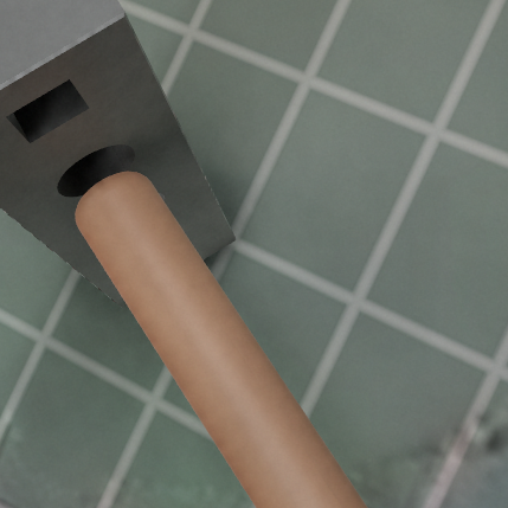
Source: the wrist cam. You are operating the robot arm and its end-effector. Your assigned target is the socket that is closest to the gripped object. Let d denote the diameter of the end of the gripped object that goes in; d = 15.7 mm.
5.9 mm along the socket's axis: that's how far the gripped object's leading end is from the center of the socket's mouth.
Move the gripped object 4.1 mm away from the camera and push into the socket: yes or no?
No. Tilt the gripped object's tail end 3.2° left, pivoting on its leading end. Then make that move, and guide it straight in.
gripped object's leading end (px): (104, 189)
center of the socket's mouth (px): (96, 171)
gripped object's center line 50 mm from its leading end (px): (253, 419)
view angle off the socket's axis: 65.6°
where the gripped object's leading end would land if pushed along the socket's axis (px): (90, 164)
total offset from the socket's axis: 4.1 mm
